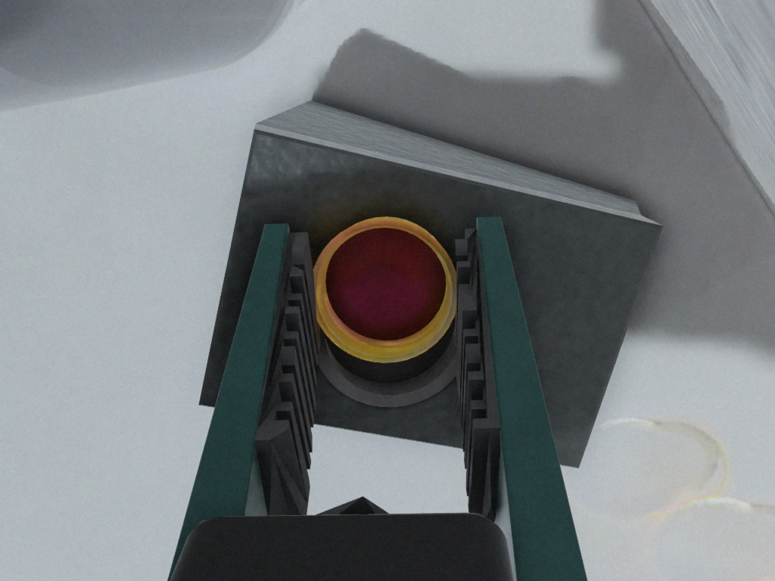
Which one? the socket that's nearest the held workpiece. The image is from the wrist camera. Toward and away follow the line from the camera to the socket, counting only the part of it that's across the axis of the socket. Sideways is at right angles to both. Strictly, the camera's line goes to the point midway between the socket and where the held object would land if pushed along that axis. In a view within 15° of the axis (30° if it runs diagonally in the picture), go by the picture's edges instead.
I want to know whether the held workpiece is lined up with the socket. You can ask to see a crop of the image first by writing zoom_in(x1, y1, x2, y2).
zoom_in(190, 60, 570, 440)
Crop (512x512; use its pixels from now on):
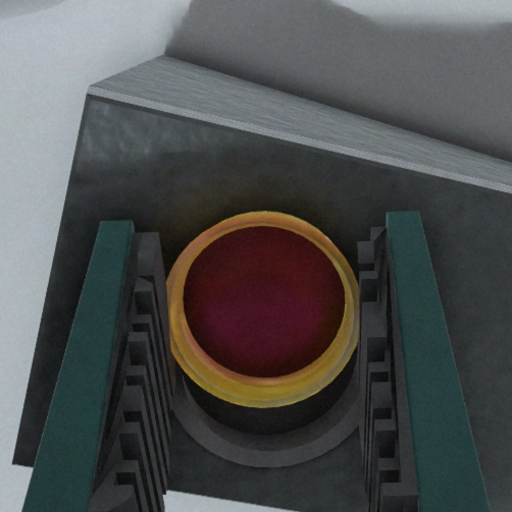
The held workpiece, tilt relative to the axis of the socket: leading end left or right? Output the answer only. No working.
right
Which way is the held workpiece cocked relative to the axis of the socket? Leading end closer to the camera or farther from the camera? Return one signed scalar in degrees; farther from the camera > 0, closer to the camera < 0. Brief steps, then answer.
Leading end at (264, 295)
10 mm back along its center line: (261, 313)
If it were straight, that would be at (274, 316)
The difference has a component of 7.4 px closer to the camera
At about 7.03 px/mm, that's 7.4 / 7.03 = 1.1 mm
Its back end leans asin(1.1 / 10) = 6° that way, so its leading end points farther from the camera
=> 6
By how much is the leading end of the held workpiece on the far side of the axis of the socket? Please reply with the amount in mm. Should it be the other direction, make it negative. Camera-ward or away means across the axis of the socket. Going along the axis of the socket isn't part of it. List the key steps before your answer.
Leading end at (264, 295), socket at (275, 366)
Gap along the axis ≈ 4.0 mm
Pushed straight in, it lands at (261, 288)
Its miss has a component of 77.4 px closer to the camera
Scale that way ≈ 6.32 px/mm
Offset = 77.4 / 6.32 = 12.2 mm
=> -12.2
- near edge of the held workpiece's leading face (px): (232, 215)
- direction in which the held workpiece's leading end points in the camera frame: [0.04, -0.25, 0.97]
